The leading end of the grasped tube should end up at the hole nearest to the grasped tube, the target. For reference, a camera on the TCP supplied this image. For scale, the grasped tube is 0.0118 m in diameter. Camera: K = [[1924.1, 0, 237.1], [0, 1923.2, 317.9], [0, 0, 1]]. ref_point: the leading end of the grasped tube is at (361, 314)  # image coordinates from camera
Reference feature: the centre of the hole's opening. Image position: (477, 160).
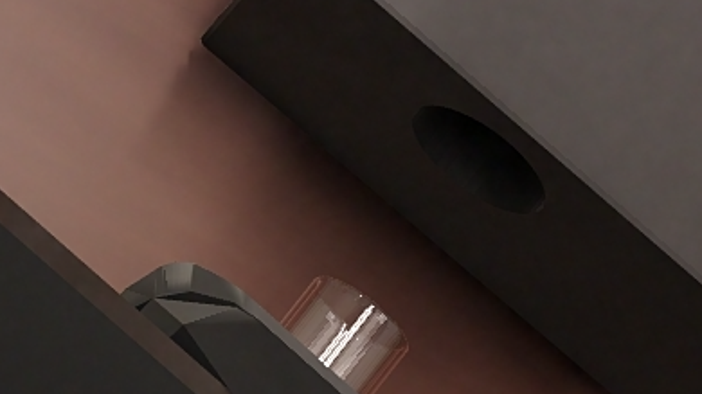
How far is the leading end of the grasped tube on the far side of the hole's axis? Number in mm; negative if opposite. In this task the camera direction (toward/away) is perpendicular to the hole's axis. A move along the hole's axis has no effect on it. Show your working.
Leading end at (361, 314), hole at (477, 160)
Gap along the axis ≈ 21.0 mm
Pushed straight in, it lands at (478, 160)
Its miss has a component of 0.7 px to the near side
Scale that way ≈ 3.89 px/mm
Offset = 0.7 / 3.89 = 0.2 mm
So: -0.2
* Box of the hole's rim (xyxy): [411, 105, 545, 213]
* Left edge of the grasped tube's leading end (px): (315, 278)
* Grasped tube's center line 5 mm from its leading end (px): (332, 351)
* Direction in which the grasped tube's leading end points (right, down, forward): [0.61, -0.75, 0.26]
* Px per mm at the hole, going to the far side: 3.9
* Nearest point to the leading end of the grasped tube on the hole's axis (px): (360, 314)
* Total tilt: 1 degree
